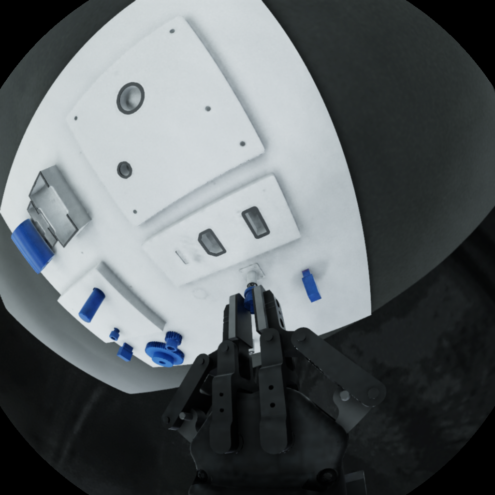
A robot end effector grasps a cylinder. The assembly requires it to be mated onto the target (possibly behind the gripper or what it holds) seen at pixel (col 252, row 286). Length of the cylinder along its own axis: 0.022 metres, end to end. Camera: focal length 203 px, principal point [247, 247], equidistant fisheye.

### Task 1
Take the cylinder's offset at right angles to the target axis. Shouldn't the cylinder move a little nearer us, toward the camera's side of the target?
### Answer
Yes
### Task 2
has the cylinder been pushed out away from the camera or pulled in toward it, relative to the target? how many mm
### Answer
pushed out away from the camera, 3.0 mm
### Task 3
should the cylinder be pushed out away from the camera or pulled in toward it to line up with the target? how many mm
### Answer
pulled in toward the camera, 3.0 mm
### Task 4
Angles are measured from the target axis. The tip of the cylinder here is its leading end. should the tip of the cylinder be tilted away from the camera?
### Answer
no
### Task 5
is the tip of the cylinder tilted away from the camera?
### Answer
yes
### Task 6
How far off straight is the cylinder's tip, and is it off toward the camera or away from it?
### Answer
6°, away from the camera
